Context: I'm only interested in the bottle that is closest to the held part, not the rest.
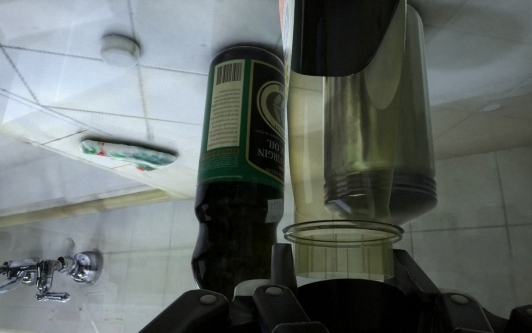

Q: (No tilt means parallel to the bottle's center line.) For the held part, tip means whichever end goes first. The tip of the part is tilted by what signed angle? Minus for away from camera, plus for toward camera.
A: -17°
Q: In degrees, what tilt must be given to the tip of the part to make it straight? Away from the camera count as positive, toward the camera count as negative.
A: -17°
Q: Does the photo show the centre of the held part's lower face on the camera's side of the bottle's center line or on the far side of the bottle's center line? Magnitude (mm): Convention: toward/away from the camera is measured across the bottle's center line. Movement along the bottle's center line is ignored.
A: Unclear from this view: probably between 3 mm to the camera's side and 14 mm to the far side. I'd look again from closer, or from another side.
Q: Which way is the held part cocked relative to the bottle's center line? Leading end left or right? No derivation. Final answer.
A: left
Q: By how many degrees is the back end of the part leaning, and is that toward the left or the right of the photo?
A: 3°, toward the right.
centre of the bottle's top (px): (342, 276)
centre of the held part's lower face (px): (344, 299)
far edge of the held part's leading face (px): (345, 317)
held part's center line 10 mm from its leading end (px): (346, 329)
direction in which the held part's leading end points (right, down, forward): [0.03, -0.81, 0.59]
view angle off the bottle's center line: 85°
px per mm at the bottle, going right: 2.9
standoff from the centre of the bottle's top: 8 mm
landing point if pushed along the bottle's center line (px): (343, 276)
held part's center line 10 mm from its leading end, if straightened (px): (344, 330)
